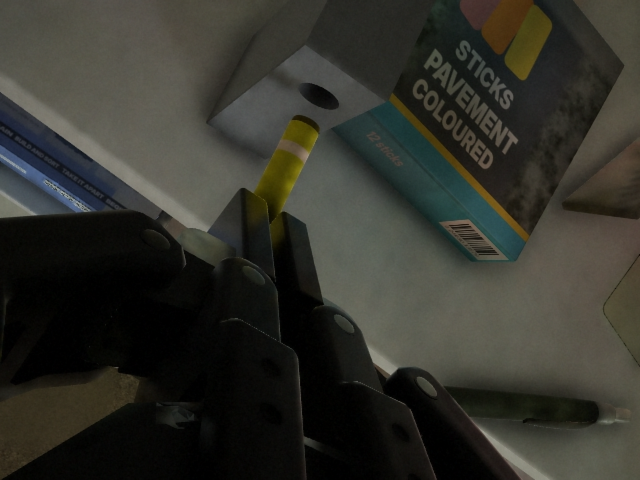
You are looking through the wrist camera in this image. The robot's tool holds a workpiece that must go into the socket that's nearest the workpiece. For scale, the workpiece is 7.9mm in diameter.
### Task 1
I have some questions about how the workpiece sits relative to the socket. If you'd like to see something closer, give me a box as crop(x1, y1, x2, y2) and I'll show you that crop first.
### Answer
crop(220, 70, 380, 230)
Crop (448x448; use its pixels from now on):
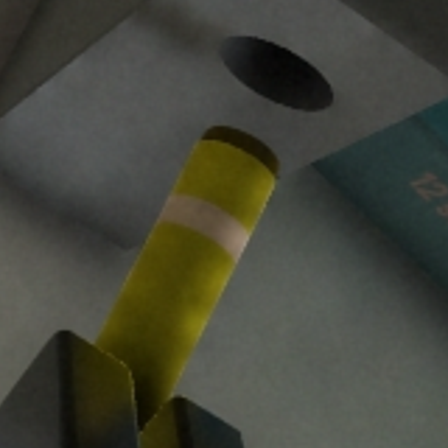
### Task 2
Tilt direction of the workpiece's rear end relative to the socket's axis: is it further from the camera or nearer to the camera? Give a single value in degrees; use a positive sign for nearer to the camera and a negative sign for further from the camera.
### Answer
0
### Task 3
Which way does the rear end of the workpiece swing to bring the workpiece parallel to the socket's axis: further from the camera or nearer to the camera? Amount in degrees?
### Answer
0 degrees
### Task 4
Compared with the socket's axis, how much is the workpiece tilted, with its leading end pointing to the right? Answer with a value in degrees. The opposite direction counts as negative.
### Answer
0
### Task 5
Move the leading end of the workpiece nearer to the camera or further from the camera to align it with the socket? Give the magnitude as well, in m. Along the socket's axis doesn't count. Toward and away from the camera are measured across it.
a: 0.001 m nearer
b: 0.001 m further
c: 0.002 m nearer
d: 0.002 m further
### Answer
c
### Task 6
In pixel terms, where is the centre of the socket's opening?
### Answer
(276, 74)
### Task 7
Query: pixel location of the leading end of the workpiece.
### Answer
(244, 147)
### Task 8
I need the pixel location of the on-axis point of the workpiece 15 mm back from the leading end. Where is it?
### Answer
(172, 290)
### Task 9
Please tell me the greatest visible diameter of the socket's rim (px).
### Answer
126
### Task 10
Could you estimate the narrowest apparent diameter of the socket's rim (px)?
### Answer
53
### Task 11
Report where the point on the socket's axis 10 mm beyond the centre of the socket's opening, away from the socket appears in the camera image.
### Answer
(228, 168)
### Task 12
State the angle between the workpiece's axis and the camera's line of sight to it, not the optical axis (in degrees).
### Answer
67
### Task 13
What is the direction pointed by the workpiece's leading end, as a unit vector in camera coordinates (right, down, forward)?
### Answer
[0.41, -0.88, 0.25]
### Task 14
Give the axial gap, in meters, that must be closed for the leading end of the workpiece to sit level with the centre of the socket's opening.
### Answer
0.007 m
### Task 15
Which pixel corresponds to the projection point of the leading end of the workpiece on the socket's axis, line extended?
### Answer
(243, 138)
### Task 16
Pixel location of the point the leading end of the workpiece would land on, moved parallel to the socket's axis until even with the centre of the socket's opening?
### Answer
(275, 83)
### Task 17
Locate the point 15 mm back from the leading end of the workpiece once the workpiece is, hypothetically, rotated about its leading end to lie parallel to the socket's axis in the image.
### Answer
(172, 290)
